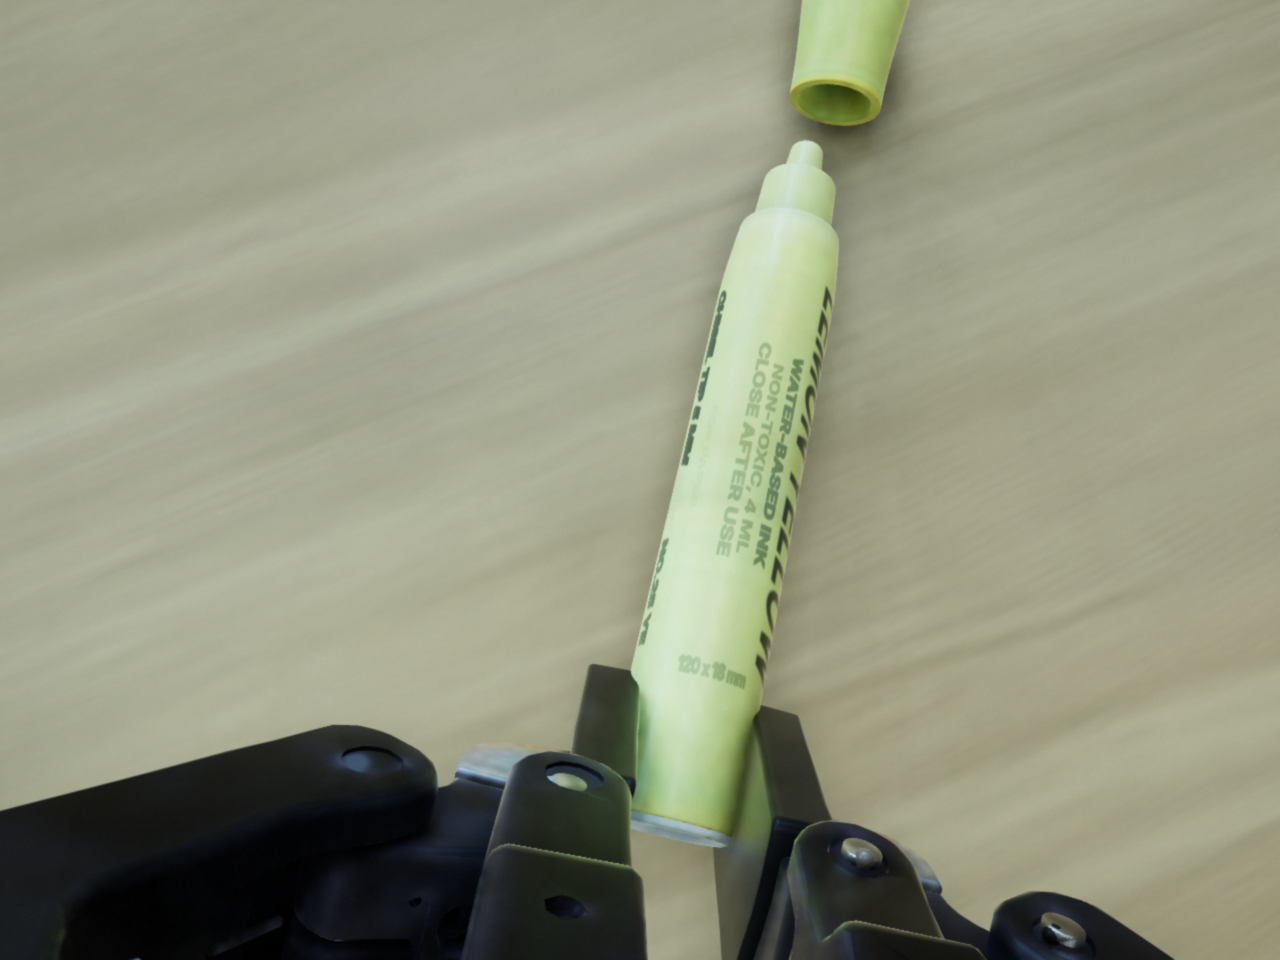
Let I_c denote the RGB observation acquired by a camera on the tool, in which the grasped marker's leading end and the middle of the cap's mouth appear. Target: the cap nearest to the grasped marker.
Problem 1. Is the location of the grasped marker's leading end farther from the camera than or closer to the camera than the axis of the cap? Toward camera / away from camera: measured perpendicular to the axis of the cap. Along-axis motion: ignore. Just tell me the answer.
Closer
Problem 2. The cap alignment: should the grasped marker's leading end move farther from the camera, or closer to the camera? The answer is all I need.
Farther
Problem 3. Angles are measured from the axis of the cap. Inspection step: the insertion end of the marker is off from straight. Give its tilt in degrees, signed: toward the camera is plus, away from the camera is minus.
-13°
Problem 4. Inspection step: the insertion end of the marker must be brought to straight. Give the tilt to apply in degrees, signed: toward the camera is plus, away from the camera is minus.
13°
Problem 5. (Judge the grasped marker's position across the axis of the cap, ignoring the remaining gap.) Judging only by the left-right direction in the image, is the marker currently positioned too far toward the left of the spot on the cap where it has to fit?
Yes
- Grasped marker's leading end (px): (809, 141)
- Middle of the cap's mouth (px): (834, 103)
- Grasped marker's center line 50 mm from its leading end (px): (753, 409)
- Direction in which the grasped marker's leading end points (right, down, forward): [0.22, -0.91, 0.36]
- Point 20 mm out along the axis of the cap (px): (813, 212)
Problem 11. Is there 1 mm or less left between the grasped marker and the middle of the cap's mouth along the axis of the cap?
No
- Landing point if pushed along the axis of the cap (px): (820, 81)
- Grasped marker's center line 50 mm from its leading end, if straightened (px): (751, 433)
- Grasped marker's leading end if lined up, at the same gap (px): (823, 161)
